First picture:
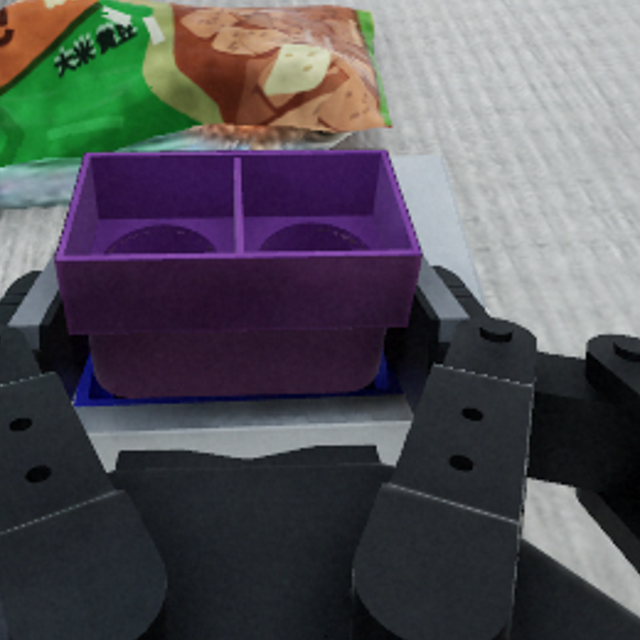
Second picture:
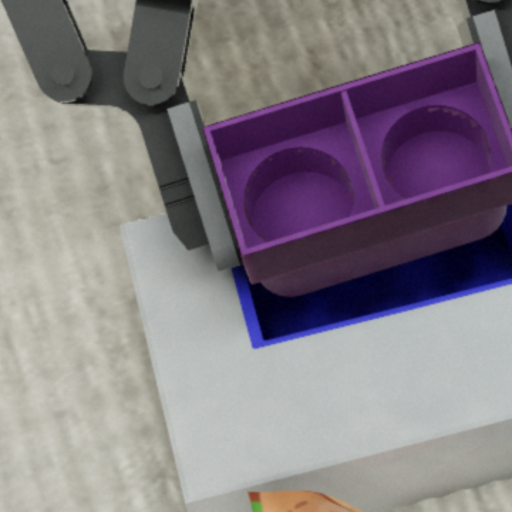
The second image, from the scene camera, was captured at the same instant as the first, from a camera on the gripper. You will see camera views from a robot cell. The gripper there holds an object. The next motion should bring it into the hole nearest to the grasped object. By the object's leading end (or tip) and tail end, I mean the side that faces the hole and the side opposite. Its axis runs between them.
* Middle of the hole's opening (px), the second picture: (382, 247)
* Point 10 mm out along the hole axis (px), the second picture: (381, 224)
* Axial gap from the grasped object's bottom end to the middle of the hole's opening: 5.3 mm
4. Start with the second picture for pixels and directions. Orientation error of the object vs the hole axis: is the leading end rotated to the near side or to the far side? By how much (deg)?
Far side, 11°
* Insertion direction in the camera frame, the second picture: [0.03, 0.54, 0.84]
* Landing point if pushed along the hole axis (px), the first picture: (239, 350)
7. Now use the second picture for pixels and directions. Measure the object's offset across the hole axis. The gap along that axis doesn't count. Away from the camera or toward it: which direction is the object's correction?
Toward the camera.
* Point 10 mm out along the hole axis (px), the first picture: (235, 300)
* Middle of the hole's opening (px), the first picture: (238, 323)
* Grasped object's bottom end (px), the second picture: (373, 212)
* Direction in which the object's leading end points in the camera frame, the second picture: [0.05, 0.36, 0.93]
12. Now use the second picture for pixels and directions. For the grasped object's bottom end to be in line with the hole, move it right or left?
Right
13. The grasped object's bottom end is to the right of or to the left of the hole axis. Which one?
Left
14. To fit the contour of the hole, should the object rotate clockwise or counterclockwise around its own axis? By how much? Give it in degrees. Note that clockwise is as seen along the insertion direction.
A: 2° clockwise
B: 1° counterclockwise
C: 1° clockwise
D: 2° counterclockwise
A
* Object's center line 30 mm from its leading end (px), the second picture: (365, 163)
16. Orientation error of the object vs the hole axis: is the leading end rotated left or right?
Right
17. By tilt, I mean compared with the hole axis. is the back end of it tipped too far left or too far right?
left
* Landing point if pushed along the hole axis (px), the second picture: (374, 224)
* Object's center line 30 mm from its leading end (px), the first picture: (238, 235)
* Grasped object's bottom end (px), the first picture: (237, 338)
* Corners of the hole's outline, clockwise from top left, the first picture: (109, 268), (368, 257), (390, 388), (87, 400)
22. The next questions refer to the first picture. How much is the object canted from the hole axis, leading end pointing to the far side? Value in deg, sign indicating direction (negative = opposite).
-10
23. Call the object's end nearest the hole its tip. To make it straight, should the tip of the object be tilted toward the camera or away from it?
The tip should be tilted 10° away from the camera.
